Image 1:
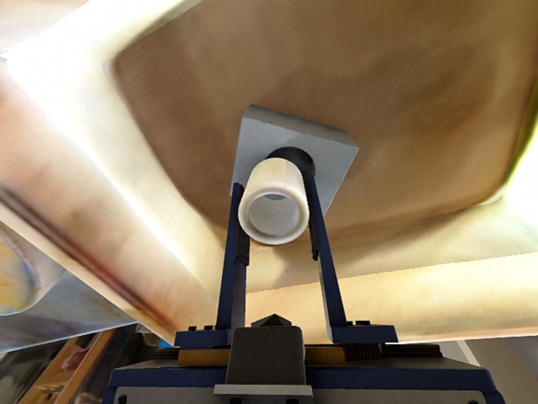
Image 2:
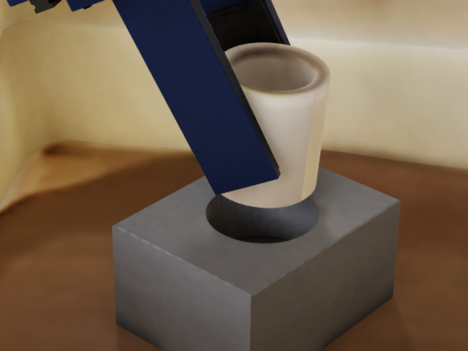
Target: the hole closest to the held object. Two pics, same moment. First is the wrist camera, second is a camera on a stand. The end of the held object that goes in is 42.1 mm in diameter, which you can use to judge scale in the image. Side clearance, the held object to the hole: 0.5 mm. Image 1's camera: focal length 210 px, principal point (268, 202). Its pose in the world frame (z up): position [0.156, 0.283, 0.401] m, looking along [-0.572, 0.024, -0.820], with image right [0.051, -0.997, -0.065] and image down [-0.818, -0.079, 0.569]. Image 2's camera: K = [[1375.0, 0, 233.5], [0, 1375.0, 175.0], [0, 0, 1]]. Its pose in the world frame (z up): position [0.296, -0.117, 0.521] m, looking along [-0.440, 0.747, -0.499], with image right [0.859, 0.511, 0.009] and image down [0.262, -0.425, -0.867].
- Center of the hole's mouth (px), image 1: (288, 172)
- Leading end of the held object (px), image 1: (276, 183)
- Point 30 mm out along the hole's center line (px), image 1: (288, 192)
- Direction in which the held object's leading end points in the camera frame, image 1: [0.06, -0.50, 0.87]
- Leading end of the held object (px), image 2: (261, 178)
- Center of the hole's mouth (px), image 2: (262, 212)
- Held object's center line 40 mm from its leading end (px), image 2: (271, 87)
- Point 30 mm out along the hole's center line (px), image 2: (263, 143)
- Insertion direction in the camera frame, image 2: [-0.01, 0.87, 0.50]
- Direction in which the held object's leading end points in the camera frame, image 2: [-0.08, 0.84, 0.53]
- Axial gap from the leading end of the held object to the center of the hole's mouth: 8.7 mm
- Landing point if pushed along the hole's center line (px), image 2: (261, 198)
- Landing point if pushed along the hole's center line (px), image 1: (276, 178)
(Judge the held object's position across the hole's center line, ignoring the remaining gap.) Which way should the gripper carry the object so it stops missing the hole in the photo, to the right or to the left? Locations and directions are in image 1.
It should carry it to the right.
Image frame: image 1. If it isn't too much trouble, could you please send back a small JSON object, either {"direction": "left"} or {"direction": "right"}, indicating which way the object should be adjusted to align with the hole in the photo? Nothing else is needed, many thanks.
{"direction": "right"}
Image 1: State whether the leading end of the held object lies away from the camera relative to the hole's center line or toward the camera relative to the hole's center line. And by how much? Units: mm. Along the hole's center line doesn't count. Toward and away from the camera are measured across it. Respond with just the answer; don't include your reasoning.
Away, 5.2 mm
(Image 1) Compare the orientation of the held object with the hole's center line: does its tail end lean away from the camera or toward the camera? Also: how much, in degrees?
Toward, 5°
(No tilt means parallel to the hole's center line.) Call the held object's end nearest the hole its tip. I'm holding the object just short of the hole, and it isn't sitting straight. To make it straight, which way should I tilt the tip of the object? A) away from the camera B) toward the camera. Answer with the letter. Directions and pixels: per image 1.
B
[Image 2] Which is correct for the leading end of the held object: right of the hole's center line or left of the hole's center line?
Left
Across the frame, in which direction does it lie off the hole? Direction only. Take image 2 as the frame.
left
